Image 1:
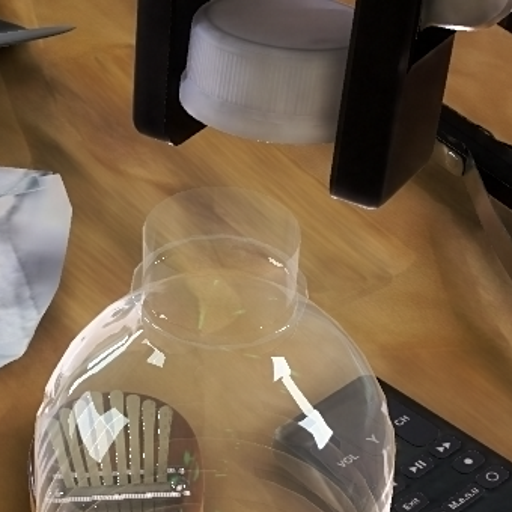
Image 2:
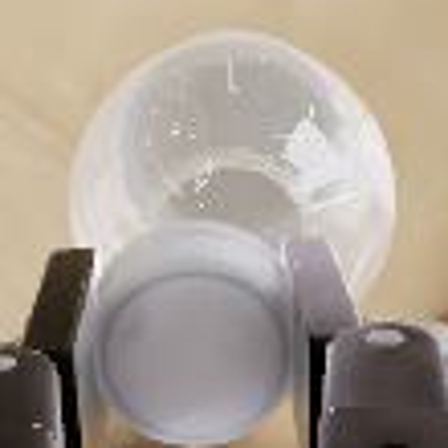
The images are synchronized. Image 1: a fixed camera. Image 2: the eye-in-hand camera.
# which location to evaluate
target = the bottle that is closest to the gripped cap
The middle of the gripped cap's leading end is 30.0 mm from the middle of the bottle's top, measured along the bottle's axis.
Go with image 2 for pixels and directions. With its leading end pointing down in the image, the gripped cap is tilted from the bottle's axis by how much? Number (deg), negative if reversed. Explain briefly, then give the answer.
Leading end at [195, 317]
10 mm back along its center line: [196, 350]
If it were straight, that would be at [192, 336]
The difference has a component of 13.5 px down in the image
At about 7.56 px/mm, that's 13.5 / 7.56 = 1.8 mm
Its rear end leans asin(1.8 / 10) = 10° that way, so its leading end points up in the image
So: -10
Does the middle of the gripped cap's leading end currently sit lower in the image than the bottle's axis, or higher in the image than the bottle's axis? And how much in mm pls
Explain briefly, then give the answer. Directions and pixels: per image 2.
Leading end at [195, 317], bottle at [230, 233]
Gap along the axis ≈ 30.0 mm
Pushed straight on, it lands at [201, 271]
Its miss has a component of 38.9 px down in the image
Scale that way ≈ 6.11 px/mm
Offset = 38.9 / 6.11 = 6.4 mm
So: Lower, 6.4 mm
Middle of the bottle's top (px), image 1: [219, 283]
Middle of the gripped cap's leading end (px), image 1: [278, 104]
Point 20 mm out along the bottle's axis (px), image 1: [224, 174]
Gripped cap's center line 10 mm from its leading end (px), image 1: [287, 35]
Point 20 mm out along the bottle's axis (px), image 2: [229, 257]
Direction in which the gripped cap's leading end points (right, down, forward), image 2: [0.02, -0.36, 0.93]
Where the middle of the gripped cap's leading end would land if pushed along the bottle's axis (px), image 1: [266, 273]
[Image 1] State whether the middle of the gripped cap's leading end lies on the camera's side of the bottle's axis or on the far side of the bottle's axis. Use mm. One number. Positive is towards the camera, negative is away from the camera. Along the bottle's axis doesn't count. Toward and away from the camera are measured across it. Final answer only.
-3.2
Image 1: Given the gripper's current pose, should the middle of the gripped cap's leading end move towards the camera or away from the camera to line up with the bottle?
Towards
